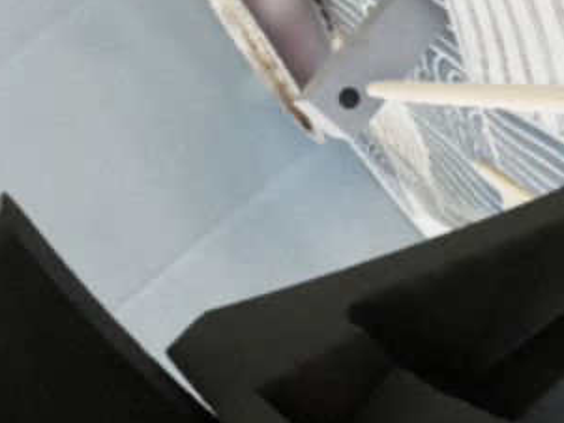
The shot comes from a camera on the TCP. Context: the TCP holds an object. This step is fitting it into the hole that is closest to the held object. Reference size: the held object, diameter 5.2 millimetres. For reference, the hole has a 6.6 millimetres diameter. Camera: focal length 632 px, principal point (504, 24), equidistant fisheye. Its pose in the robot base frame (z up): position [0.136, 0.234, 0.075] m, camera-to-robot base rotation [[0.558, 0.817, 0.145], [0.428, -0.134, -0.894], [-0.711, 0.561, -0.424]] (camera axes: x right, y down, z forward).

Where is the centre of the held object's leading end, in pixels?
(371, 89)
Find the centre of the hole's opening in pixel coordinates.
(349, 98)
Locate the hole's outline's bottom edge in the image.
(349, 109)
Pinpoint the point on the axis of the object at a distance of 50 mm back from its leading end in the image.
(470, 94)
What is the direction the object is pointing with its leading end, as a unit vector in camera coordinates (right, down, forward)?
[-0.61, 0.06, 0.79]
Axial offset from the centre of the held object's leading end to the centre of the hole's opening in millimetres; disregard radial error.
Unclear from nearly end-on: probably 0 to 16 mm. A look from the side would help.
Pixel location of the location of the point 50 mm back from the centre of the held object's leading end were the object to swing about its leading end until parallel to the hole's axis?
(425, 80)
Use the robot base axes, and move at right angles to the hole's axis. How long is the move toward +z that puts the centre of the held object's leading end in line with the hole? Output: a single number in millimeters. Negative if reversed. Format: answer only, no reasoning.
5.1
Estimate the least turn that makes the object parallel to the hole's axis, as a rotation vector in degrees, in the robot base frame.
[8, 0, 10]
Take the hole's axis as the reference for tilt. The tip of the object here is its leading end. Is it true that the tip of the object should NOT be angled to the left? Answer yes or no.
yes
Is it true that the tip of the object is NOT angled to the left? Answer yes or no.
no
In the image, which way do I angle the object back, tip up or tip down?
Tip down
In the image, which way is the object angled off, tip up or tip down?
Tip up
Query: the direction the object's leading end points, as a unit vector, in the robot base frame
[-0.18, -0.97, 0.14]
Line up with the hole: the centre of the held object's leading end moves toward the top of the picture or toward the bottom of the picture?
Down
